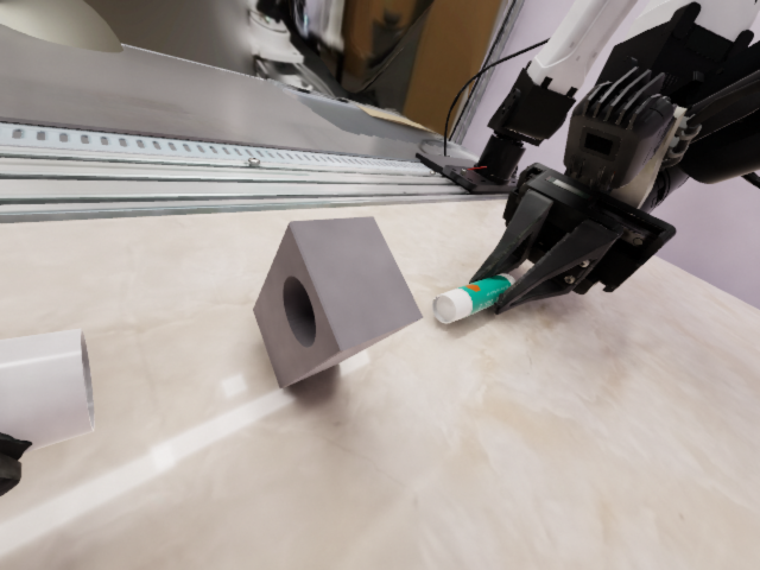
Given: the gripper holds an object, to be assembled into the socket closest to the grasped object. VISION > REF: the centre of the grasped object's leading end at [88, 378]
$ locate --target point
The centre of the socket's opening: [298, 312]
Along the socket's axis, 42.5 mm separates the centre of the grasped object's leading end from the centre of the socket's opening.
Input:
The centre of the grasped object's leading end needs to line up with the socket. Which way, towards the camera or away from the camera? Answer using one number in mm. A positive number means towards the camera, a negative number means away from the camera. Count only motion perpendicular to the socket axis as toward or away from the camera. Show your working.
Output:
Leading end at [88, 378], socket at [298, 312]
Gap along the axis ≈ 42.5 mm
Pushed straight in, it lands at [298, 317]
Its miss has a component of 0.9 px away from the camera
Scale that way ≈ 1.29 px/mm
Offset = 0.9 / 1.29 = 0.7 mm
Answer: 0.7

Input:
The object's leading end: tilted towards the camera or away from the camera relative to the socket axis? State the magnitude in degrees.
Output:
7 deg away

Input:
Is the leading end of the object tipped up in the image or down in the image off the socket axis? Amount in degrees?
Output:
5 deg down
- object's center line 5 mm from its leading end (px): [47, 388]
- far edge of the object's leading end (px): [91, 376]
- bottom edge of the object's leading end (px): [93, 430]
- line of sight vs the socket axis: 69 deg
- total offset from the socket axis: 1.7 mm
